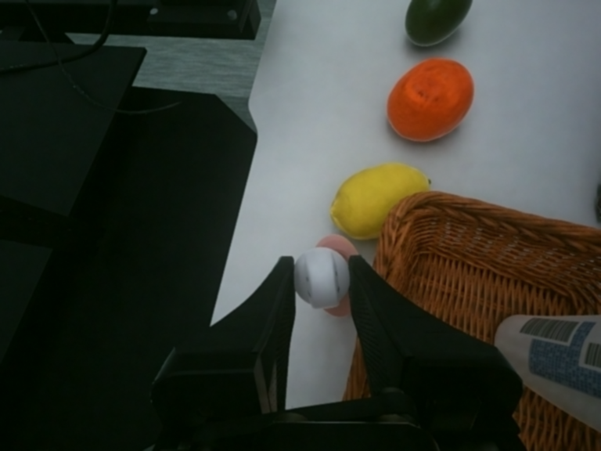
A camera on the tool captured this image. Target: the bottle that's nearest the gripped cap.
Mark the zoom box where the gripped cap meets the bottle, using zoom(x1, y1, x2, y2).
zoom(260, 210, 370, 320)
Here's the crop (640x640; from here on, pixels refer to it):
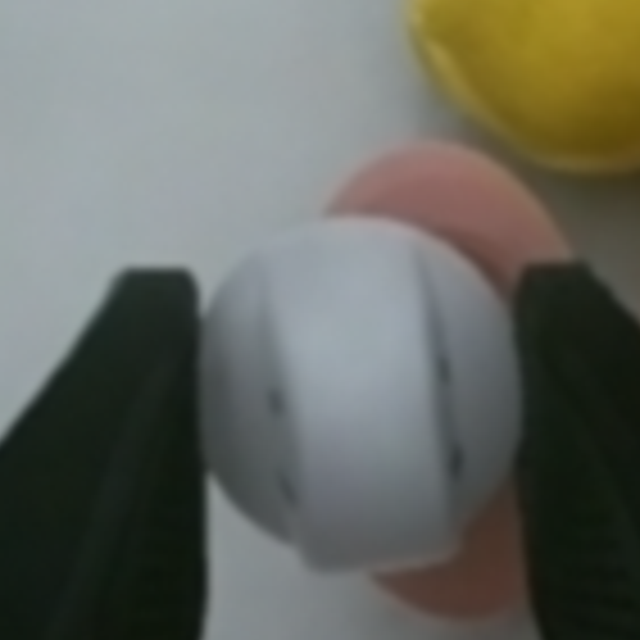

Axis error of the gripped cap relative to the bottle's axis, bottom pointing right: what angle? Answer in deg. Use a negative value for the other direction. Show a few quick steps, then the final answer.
Bottom at [353, 376]
10 mm back along its center line: [361, 412]
If it were straight, that would be at [349, 364]
The difference has a component of 10.7 px right
At about 12.58 px/mm, that's 10.7 / 12.58 = 0.9 mm
Its back end leans asin(0.9 / 10) = 5° that way, so its bottom points left
So: -5

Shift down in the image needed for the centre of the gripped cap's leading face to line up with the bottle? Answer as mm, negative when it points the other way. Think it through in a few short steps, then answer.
Bottom at [353, 376], bottle at [447, 313]
Gap along the axis ≈ 8.4 mm
Pushed straight on, it lands at [356, 385]
Its miss has a component of 70.9 px down in the image
Scale that way ≈ 10.95 px/mm
Offset = 70.9 / 10.95 = 6.5 mm
So: -6.5

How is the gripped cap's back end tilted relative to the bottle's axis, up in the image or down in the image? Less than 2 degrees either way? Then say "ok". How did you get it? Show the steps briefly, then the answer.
Bottom at [353, 376]
10 mm back along its center line: [361, 412]
If it were straight, that would be at [349, 364]
The difference has a component of 47.6 px down in the image
At about 12.76 px/mm, that's 47.6 / 12.76 = 3.7 mm
Its back end leans asin(3.7 / 10) = 22° that way, so its bottom points up in the image
So: Down
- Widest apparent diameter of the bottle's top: 210 px
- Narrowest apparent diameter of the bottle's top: 202 px
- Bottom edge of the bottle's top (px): [452, 419]
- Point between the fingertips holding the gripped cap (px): [356, 355]
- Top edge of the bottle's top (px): [443, 211]
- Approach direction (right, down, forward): [0.11, 0.28, 0.95]
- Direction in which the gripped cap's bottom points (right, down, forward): [0.01, -0.09, 1.00]
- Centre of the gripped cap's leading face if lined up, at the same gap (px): [450, 300]
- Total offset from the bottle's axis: 10.8 mm
